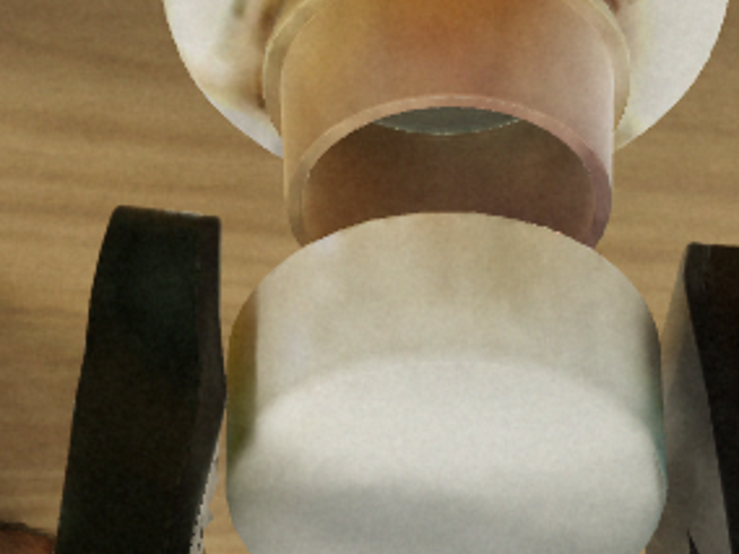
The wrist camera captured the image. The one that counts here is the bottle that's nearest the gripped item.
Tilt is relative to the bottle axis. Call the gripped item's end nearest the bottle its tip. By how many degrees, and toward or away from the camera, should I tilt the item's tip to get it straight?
2.7 degrees, toward the camera.
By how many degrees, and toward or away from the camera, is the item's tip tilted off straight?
2.7 degrees, away from the camera.
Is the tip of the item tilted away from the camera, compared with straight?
Yes
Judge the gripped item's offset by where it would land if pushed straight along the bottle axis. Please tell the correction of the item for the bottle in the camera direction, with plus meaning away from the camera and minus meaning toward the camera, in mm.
+1.7 mm
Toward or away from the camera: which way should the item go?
Away from the camera
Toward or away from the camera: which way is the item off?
Toward the camera
